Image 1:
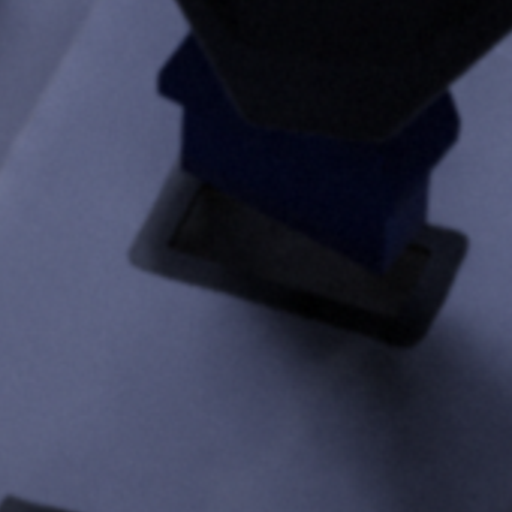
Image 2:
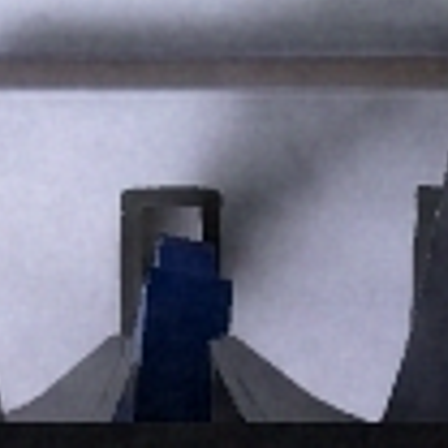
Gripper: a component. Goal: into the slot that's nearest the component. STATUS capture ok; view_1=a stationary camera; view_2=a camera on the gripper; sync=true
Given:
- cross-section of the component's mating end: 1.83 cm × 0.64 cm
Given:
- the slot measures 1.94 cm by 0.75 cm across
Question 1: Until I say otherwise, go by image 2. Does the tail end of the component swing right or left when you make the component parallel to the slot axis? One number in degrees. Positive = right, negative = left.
1
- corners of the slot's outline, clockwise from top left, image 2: (139, 206), (202, 206), (200, 350), (139, 350)
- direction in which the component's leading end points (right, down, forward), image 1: [-0.08, 0.64, 0.77]

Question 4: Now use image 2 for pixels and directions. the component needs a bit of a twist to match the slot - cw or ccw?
ccw
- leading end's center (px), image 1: (303, 195)
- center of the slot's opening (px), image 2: (170, 279)
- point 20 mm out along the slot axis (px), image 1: (292, 80)
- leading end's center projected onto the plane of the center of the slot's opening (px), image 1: (305, 253)
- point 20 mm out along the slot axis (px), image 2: (170, 392)
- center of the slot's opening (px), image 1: (299, 248)
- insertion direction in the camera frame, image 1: [-0.01, 0.65, 0.76]

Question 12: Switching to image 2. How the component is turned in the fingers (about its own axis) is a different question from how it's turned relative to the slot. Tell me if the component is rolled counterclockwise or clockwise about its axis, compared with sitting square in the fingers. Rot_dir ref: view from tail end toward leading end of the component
clockwise
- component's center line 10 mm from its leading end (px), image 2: (172, 364)

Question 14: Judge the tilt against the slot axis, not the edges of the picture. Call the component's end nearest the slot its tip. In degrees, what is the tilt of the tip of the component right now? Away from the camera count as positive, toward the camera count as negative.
+4°

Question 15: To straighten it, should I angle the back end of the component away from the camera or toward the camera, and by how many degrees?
Away from the camera, 4 degrees

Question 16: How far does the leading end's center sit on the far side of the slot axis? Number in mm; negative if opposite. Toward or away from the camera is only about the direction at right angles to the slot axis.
-1
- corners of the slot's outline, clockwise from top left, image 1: (203, 178), (434, 249), (397, 320), (164, 248)

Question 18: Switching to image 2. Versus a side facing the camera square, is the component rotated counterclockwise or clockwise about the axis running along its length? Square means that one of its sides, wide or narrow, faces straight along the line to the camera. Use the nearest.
clockwise
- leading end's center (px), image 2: (173, 311)
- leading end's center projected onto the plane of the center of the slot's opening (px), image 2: (172, 274)
